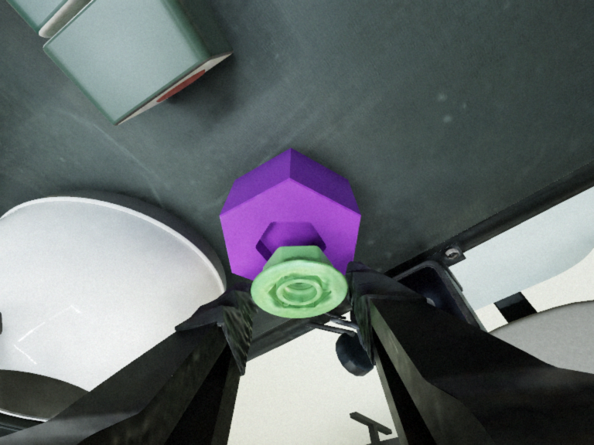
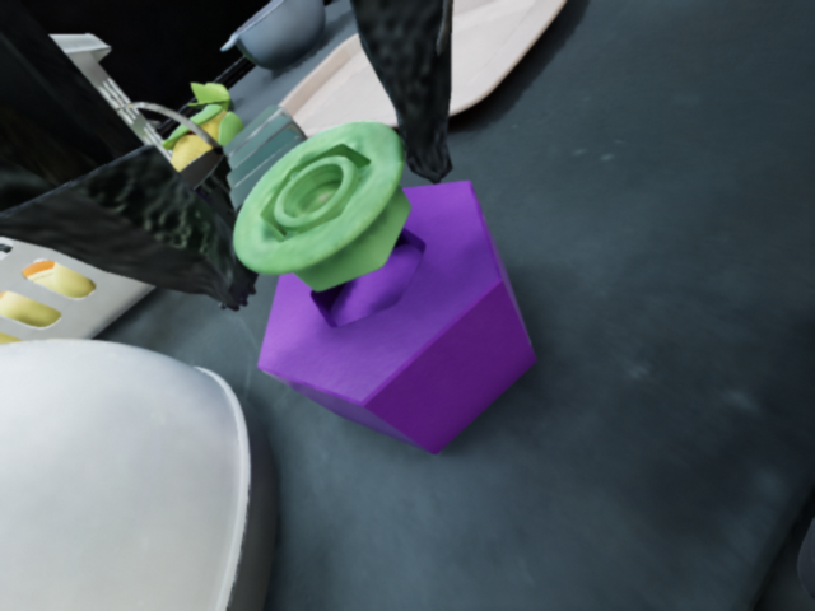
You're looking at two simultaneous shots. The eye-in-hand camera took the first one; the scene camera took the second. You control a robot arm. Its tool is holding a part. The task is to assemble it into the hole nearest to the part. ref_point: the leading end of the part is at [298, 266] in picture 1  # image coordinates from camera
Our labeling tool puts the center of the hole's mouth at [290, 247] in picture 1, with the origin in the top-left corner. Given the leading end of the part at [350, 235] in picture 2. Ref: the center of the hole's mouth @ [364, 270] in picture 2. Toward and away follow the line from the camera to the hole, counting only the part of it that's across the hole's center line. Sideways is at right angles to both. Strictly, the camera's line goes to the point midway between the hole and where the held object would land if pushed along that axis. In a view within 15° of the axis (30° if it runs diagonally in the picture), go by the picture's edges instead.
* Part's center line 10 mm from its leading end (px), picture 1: [299, 287]
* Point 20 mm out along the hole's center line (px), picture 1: [289, 283]
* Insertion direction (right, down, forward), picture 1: [0.00, -0.58, 0.81]
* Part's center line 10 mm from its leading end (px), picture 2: [320, 199]
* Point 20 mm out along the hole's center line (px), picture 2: [307, 202]
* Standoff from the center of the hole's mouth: 10 mm
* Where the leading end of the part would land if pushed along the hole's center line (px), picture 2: [376, 268]
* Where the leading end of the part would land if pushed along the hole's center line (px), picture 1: [298, 248]
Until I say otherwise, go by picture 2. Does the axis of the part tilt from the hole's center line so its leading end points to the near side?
No
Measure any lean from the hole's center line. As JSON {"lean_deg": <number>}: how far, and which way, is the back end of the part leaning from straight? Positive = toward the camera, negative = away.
{"lean_deg": 6}
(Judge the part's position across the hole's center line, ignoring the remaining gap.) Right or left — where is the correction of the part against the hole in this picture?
Left
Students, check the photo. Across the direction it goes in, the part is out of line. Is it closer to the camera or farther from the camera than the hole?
Closer
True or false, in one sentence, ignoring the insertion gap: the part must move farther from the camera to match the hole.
True, it must move farther from the camera.
